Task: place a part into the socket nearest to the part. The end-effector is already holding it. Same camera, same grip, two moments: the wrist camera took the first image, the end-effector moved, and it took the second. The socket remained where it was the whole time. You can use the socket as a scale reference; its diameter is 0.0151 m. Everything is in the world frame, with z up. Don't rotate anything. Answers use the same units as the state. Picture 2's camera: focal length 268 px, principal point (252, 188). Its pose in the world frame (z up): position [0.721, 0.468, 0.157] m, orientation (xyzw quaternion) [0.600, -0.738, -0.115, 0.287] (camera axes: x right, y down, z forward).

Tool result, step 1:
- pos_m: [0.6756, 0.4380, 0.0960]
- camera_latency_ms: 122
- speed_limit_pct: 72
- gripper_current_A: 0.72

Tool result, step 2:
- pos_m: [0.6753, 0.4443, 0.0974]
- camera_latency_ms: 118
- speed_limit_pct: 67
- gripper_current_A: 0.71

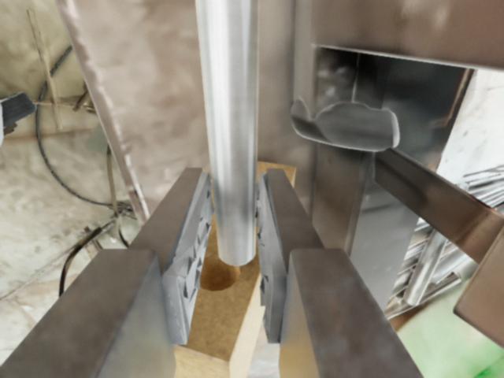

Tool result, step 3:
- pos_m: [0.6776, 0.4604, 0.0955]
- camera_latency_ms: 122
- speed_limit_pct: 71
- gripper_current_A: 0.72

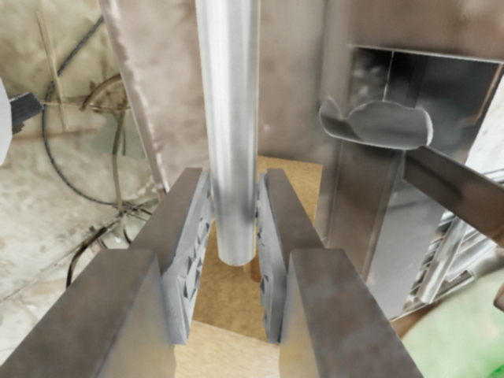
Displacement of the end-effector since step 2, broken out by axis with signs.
[0.0023, 0.0161, -0.0019]
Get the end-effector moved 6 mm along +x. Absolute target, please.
[0.6836, 0.4604, 0.0955]
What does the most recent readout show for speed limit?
71%
